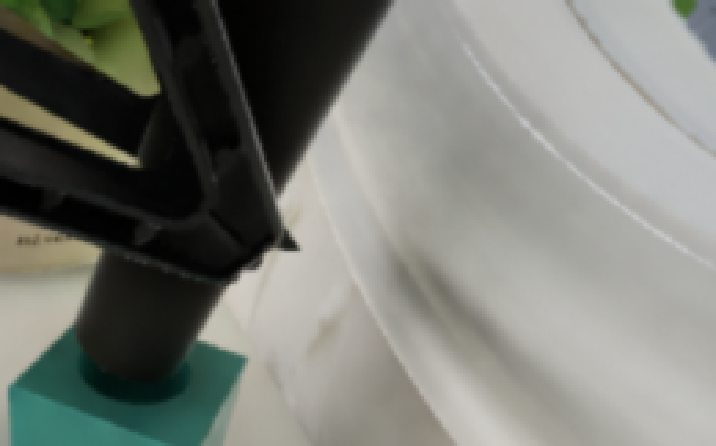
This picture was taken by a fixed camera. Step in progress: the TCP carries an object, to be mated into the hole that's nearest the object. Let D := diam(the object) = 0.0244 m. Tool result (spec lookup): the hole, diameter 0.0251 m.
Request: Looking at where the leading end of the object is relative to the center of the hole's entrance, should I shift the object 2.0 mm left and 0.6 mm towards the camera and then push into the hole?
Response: Not yet. That move goes the wrong way. Swing the object's back end 15° left and 5° away from the camera, pivoting on its bottom. Shift the object 2.0 mm right and 0.6 mm towards the camera. Then push it straight in.
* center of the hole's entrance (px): [134, 367]
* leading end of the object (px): [128, 342]
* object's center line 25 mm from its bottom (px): [175, 244]
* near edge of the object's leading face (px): [122, 380]
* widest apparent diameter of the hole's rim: 114 px
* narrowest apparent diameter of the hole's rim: 69 px
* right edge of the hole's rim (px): [191, 374]
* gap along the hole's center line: 5.9 mm
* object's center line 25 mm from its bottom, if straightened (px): [142, 229]
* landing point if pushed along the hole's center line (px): [126, 364]
